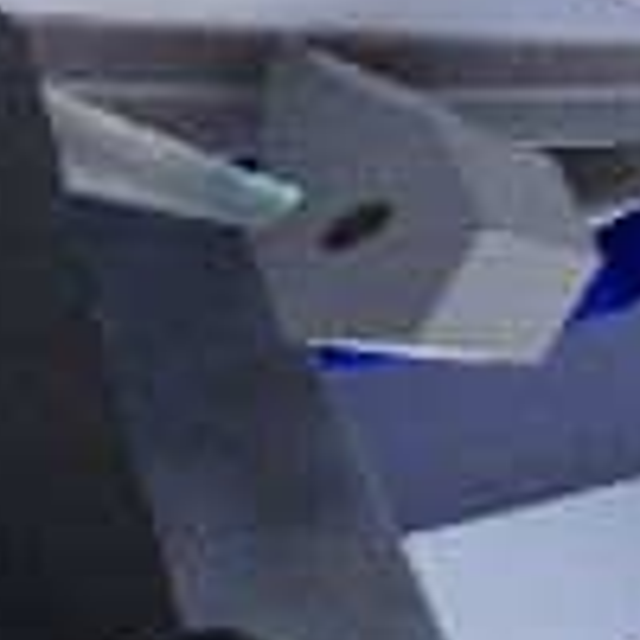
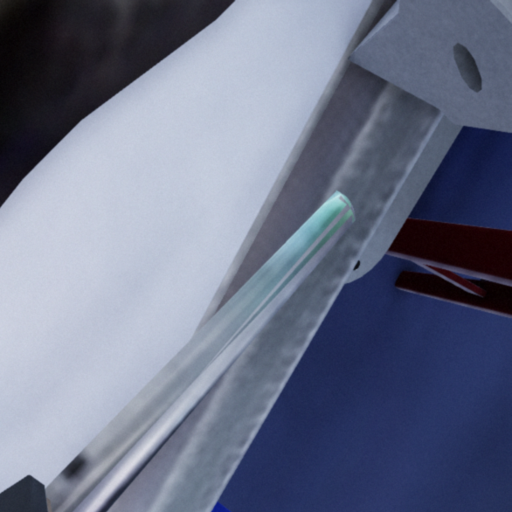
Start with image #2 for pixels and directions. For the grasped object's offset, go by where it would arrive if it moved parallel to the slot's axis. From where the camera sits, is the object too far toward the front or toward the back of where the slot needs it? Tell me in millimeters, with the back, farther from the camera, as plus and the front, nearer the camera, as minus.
-4.8 mm
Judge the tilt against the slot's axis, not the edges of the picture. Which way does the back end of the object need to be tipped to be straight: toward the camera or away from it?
The back end needs to be tipped away from the camera.
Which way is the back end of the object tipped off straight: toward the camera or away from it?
The back end is tipped toward the camera.
